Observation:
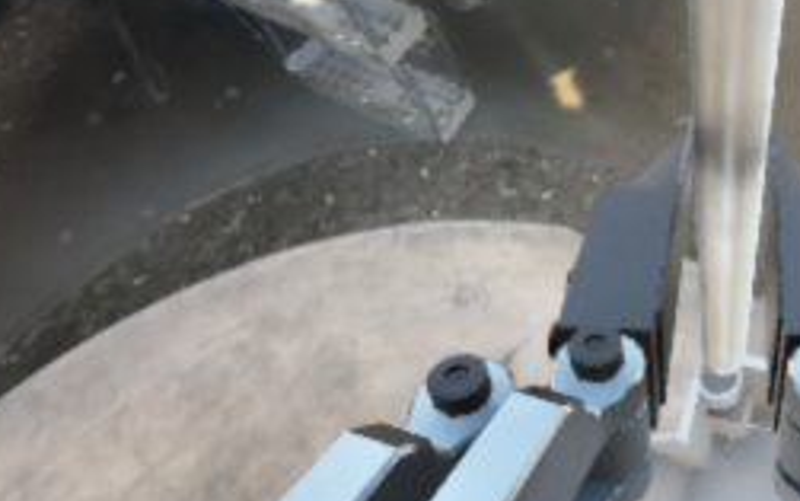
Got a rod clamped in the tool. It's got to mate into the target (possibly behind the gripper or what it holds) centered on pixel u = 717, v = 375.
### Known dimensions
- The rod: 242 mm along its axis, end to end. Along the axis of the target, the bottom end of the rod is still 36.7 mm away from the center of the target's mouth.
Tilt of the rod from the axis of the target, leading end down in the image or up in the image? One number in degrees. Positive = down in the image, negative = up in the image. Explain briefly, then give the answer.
Leading end at [723, 355]
50 mm back along its center line: [725, 289]
If it were straight, that would be at [720, 318]
The difference has a component of 29.4 px up in the image
At about 3.6 px/mm, that's 29.4 / 3.6 = 8.2 mm
Its back end leans asin(8.2 / 50) = 9° that way, so its leading end points down in the image
Final answer: 9
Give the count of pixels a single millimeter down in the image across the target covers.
2.6
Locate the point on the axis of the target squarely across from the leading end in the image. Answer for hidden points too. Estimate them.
[715, 356]
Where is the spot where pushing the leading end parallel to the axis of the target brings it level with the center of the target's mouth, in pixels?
[724, 374]
